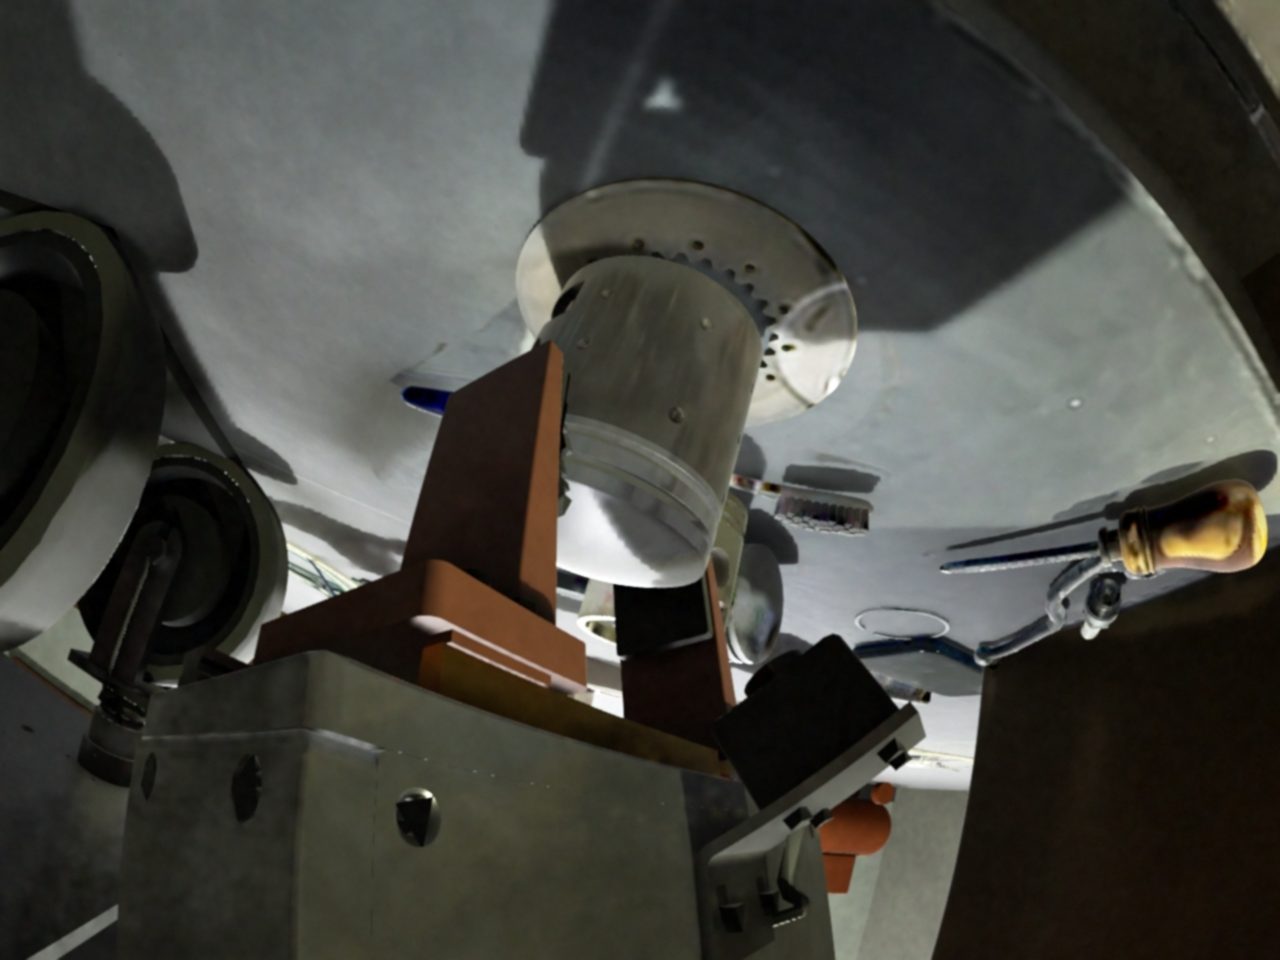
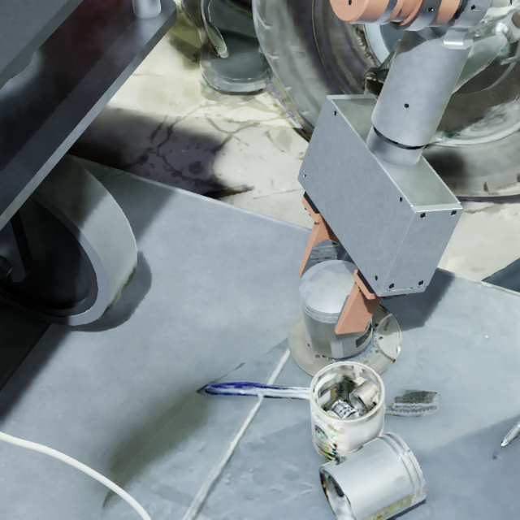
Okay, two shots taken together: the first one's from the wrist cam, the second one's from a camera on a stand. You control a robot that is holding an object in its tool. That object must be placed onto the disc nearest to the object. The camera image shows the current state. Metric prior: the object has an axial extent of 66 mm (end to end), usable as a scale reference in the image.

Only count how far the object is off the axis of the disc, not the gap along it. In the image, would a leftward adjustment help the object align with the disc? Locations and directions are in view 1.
No
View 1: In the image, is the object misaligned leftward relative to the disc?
Yes
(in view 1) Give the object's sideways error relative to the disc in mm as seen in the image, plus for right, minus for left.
-5.1 mm
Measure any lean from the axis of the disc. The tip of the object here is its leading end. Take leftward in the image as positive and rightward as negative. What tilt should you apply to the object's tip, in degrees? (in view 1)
3°
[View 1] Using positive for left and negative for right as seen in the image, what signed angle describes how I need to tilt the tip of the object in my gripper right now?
3°
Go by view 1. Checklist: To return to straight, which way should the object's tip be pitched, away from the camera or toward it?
The tip should be pitched 2° away from the camera.
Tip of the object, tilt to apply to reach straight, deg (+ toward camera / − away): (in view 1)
-2°
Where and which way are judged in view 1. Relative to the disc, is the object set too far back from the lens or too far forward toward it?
Too far forward toward the lens, 1.2 mm.
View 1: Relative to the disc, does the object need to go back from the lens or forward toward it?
Back from the lens, 1.2 mm.
